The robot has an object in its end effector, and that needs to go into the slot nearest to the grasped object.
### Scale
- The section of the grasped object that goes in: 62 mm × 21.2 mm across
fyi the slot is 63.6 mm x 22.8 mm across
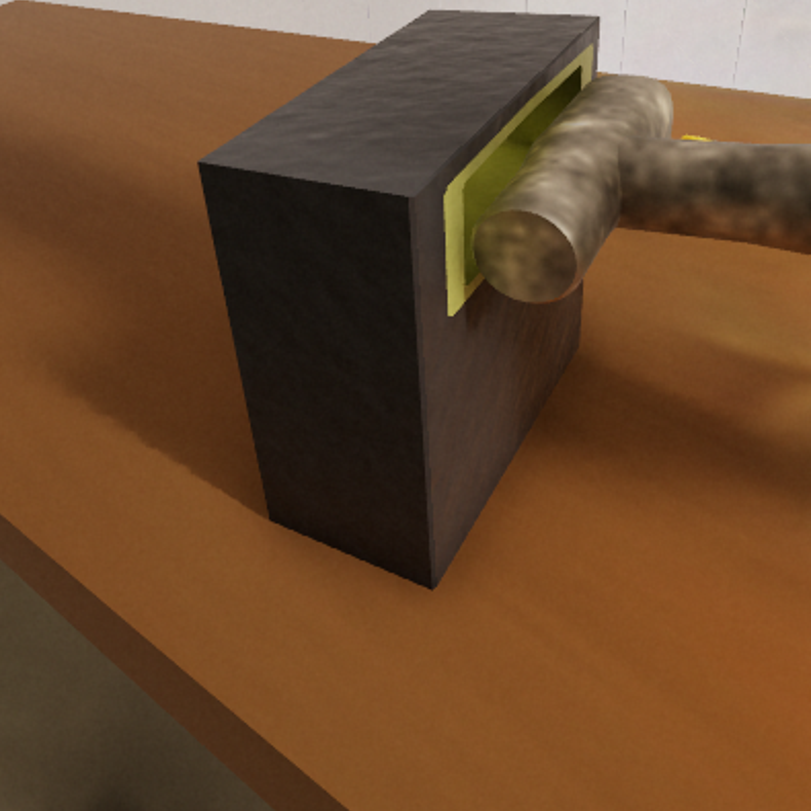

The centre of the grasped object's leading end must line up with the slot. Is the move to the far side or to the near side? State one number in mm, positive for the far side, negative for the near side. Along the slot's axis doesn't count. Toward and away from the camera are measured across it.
2.6
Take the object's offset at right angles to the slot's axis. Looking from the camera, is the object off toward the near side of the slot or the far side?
Near side
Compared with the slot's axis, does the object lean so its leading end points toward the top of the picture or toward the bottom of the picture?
Down
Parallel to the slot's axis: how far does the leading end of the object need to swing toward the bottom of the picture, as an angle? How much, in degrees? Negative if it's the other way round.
-3
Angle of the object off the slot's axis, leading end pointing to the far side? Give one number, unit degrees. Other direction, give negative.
1
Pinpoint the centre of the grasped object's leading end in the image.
[526, 173]
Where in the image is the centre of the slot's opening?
[528, 165]
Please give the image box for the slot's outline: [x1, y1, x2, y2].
[462, 59, 582, 292]
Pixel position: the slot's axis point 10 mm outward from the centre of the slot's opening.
[578, 172]
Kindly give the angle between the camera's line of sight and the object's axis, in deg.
71
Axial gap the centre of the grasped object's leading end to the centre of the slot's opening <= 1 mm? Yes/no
Yes
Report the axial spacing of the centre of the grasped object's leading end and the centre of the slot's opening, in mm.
0.7
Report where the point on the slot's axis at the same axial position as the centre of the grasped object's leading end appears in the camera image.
[532, 166]
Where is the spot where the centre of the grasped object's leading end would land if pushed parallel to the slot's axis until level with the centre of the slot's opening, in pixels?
[523, 173]
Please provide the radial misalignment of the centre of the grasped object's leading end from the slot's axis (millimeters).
3.1
